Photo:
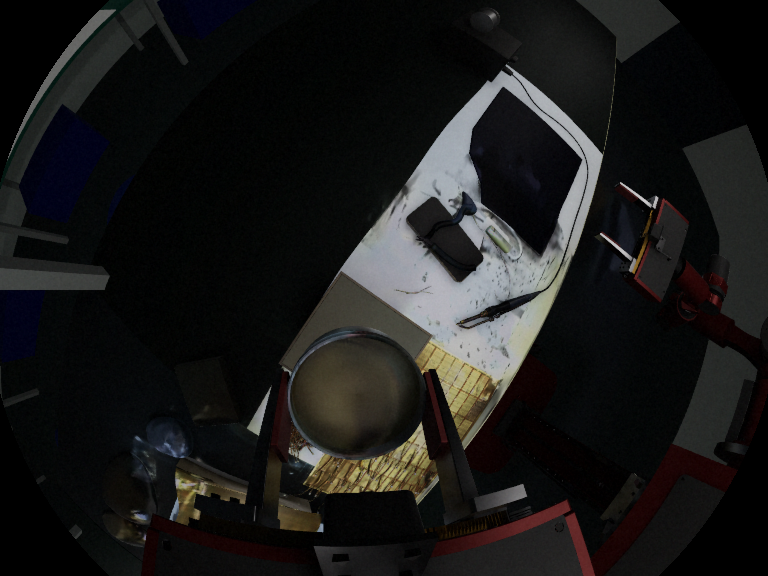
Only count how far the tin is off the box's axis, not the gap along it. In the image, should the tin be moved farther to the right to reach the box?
Yes
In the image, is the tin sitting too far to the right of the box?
No
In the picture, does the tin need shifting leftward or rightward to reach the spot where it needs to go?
It needs shifting rightward.
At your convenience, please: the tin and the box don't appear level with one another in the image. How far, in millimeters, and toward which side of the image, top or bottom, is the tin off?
Toward the top, 16 mm
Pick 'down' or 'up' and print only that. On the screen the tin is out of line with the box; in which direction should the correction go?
down
